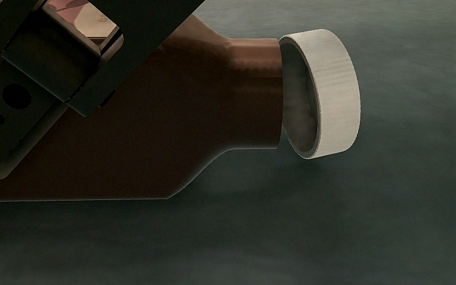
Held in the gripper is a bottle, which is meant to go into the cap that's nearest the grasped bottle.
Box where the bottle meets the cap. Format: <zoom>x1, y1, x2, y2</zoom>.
<zoom>90, 0, 360, 270</zoom>
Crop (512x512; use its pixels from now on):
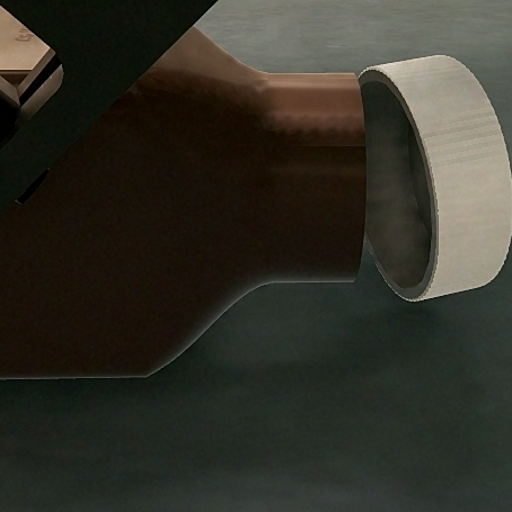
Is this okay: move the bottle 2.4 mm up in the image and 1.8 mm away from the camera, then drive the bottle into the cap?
No. That move goes the wrong way. Tilt the bottle's tail end 10.6° down in the image and 10.0° towards the camera, pivoting on its leading end. Move the bottle 2.4 mm down in the image and 1.8 mm away from the camera. Then push it straight in.
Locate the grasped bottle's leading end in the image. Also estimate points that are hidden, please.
(351, 178)
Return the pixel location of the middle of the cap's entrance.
(387, 186)
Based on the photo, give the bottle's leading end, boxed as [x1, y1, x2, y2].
[339, 73, 366, 281]
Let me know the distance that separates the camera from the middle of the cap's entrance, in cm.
16.9 cm
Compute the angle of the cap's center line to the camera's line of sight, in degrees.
70.4
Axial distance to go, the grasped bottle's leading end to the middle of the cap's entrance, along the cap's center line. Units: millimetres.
6.6 mm
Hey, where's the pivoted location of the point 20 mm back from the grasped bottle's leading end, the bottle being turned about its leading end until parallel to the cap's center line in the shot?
(235, 201)
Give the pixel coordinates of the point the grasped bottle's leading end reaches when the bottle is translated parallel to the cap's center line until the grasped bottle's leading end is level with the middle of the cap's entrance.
(388, 171)
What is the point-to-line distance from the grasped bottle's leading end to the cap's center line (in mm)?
3.1
